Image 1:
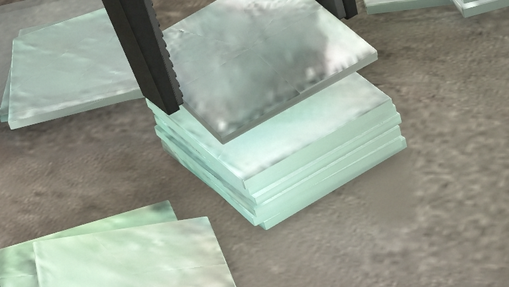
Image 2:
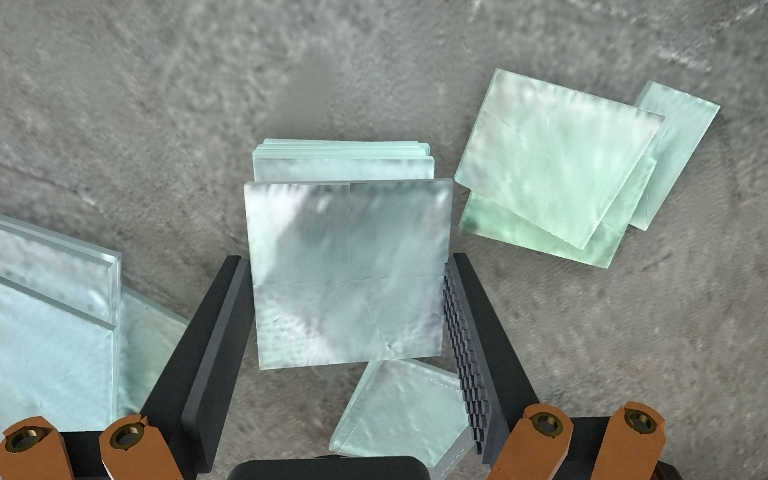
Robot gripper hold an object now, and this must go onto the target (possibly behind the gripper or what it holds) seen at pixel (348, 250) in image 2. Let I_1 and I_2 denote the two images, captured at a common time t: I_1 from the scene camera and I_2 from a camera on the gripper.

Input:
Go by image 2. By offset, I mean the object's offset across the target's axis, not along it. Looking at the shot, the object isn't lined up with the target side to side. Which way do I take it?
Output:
Left
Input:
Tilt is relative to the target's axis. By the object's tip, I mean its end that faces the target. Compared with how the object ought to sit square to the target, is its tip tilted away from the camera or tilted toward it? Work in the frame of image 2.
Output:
Away from the camera
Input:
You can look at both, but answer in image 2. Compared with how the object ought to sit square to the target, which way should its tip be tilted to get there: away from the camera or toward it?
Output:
Toward it
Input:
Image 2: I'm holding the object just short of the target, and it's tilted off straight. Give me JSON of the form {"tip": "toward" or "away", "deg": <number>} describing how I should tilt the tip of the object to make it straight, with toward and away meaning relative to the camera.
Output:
{"tip": "toward", "deg": 4.6}
